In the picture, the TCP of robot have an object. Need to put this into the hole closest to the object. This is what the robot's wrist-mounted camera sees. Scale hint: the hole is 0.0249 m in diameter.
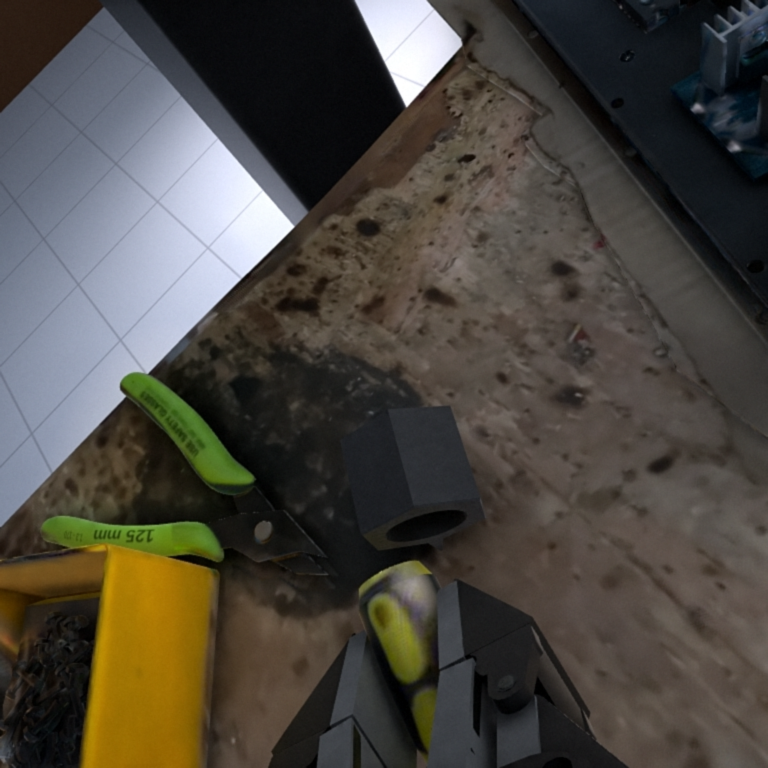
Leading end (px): (387, 572)
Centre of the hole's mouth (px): (426, 526)
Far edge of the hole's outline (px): (427, 537)
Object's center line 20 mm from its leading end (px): (417, 640)
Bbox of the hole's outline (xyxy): [384, 509, 467, 541]
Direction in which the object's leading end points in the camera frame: [-0.40, -0.78, 0.48]
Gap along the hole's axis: 9.8 mm
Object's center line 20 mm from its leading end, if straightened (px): (404, 644)
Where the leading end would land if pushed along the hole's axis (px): (379, 539)
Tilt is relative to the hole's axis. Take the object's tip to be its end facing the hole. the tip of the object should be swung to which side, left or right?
right
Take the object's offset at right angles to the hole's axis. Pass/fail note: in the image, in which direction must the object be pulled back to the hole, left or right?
Right
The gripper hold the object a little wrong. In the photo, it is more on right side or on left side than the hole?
Left side
